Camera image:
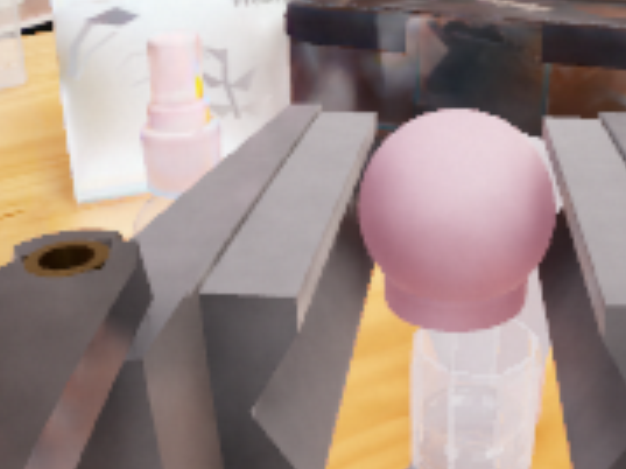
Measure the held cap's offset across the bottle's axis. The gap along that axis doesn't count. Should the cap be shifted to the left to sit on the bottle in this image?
No

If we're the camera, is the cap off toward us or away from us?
away from us

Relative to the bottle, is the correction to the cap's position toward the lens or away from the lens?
Toward the lens

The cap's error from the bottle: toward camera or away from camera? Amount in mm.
Away from camera, 1.5 mm.
